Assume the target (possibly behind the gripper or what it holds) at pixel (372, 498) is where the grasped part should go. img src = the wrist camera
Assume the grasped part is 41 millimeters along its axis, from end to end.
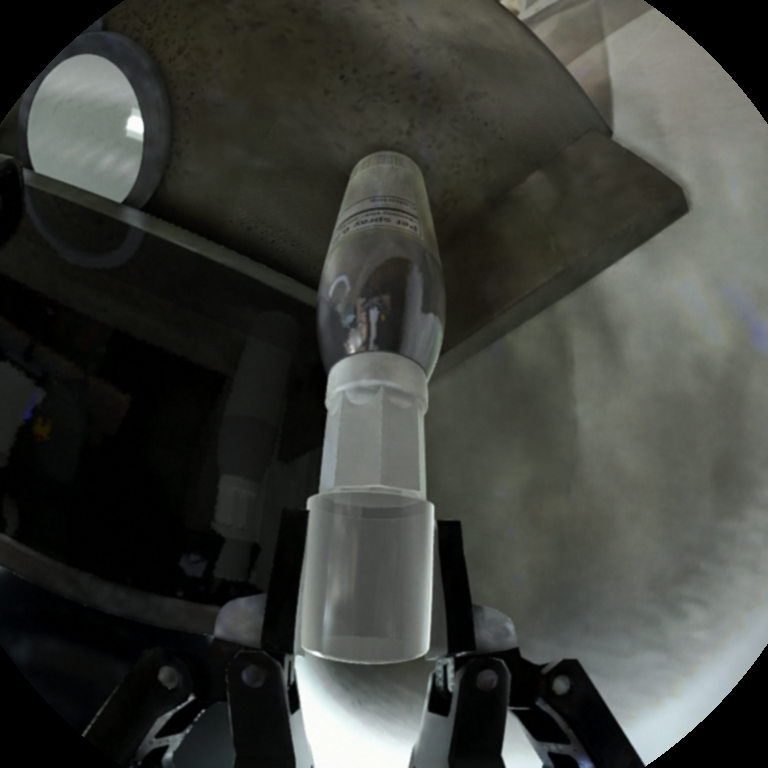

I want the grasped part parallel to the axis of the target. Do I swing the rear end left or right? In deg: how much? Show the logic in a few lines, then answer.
Leading end at [370, 508]
30 mm back along its center line: [365, 612]
If it were straight, that would be at [367, 611]
The difference has a component of 1.2 px left
At about 3.8 px/mm, that's 1.2 / 3.8 = 0.3 mm
Its rear end leans asin(0.3 / 30) = 1° that way, so its leading end points right
=> Right, 1 degree
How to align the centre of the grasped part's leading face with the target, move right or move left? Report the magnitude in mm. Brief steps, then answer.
Leading end at [370, 508], target at [372, 498]
Gap along the axis ≈ 2.3 mm
Pushed straight on, it lands at [370, 500]
Its miss has a component of 2.0 px left
Scale that way ≈ 3.55 px/mm
Offset = 2.0 / 3.55 = 0.6 mm
=> Right, 0.6 mm
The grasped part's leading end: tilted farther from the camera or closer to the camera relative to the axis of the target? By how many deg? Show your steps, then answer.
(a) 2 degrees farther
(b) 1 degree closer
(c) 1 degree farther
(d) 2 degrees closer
If it were straight, the grasped part would be seen about 79° from end-on
It's seen about 77° from end-on
Its rear end leans 79 - 77 = 2° closer to the camera, so its leading end points farther from the camera
=> a
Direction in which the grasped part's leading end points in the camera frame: [0.03, -0.82, 0.58]
